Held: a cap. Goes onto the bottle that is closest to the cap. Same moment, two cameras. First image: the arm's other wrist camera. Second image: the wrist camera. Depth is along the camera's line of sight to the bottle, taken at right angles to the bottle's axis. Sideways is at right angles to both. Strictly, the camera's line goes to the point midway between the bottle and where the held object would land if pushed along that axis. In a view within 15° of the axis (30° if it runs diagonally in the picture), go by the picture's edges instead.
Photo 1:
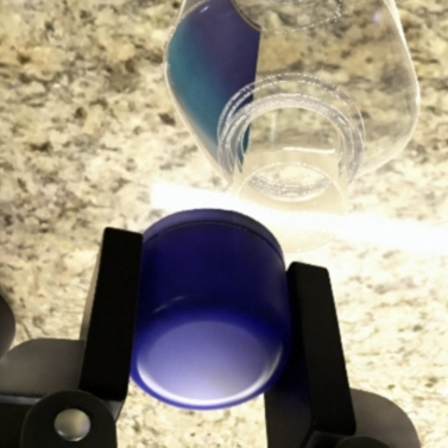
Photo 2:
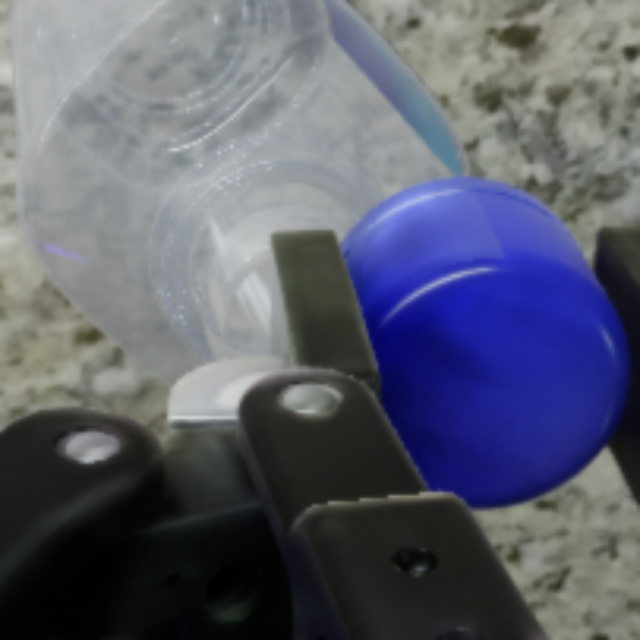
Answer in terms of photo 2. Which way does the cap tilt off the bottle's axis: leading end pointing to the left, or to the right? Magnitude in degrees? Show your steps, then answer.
Leading end at [453, 301]
20 mm back along its center line: [486, 381]
If it were straight, that would be at [505, 375]
The difference has a component of 19.7 px to the left
At about 9.7 px/mm, that's 19.7 / 9.7 = 2.0 mm
Its back end leans asin(2.0 / 20) = 6° that way, so its leading end points to the right
=> Right, 6°
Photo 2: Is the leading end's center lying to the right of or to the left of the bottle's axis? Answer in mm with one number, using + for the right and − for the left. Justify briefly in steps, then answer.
Leading end at [453, 301], bottle at [309, 328]
Gap along the axis ≈ 14.5 mm
Pushed straight on, it lands at [421, 256]
Its miss has a component of 132.4 px to the right
Scale that way ≈ 8.05 px/mm
Offset = 132.4 / 8.05 = 16.4 mm
=> +16.4
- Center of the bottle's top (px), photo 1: [289, 207]
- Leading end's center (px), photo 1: [207, 267]
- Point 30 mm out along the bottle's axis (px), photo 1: [286, 314]
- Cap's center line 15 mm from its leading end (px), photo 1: [206, 325]
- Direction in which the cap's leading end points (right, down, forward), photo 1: [-0.05, -0.51, 0.86]
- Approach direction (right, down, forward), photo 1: [0.06, -0.51, 0.86]
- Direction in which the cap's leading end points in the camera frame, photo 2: [-0.04, -0.39, 0.92]
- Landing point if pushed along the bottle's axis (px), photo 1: [214, 220]
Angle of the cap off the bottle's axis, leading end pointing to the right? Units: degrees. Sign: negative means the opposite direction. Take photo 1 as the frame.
-6
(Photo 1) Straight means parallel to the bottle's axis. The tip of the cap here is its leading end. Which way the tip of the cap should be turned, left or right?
It should be turned to the right.
